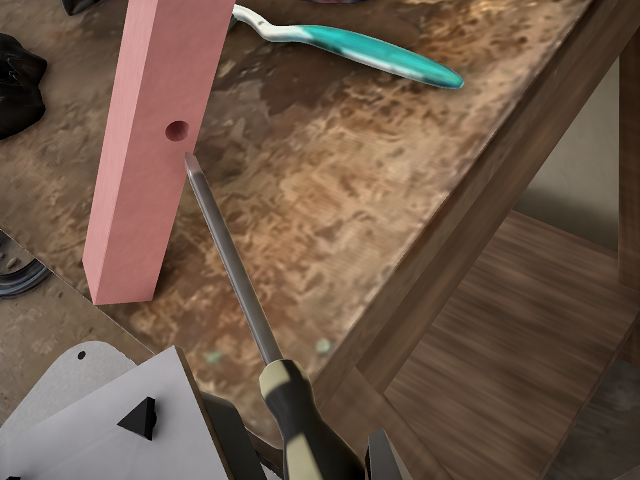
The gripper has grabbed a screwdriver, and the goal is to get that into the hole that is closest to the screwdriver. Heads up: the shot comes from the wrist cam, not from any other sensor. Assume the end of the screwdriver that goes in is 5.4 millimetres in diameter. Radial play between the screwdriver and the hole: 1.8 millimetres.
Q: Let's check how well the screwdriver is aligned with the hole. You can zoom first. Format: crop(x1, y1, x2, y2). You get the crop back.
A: crop(110, 100, 240, 230)
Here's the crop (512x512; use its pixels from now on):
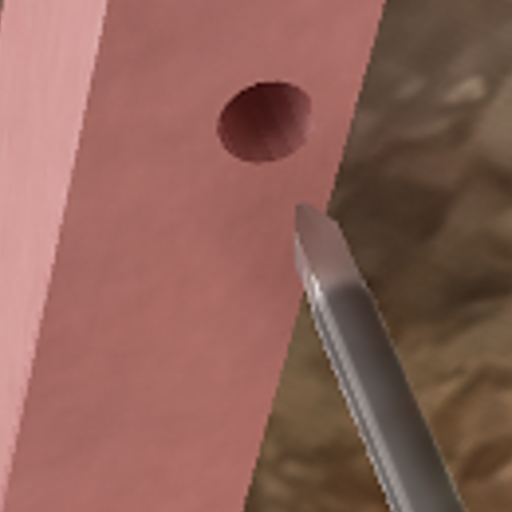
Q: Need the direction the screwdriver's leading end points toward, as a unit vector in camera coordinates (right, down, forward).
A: [-0.38, -0.71, 0.60]
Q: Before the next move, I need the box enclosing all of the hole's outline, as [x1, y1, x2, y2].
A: [218, 80, 315, 163]
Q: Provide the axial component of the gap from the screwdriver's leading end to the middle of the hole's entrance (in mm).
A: 8.5 mm
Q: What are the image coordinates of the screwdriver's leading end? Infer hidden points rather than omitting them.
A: (300, 206)
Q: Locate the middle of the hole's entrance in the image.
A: (267, 122)
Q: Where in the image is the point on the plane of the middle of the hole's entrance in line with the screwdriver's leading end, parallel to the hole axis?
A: (275, 150)
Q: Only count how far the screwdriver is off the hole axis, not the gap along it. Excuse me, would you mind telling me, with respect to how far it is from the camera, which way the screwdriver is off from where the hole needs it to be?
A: Too far from the camera
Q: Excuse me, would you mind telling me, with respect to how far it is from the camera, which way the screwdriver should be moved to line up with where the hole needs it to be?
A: Nearer the camera
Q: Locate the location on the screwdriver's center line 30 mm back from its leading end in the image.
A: (397, 437)
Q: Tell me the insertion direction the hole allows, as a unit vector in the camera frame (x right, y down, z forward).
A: [-0.39, -0.69, 0.61]
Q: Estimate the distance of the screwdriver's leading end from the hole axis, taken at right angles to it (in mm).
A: 3.2 mm
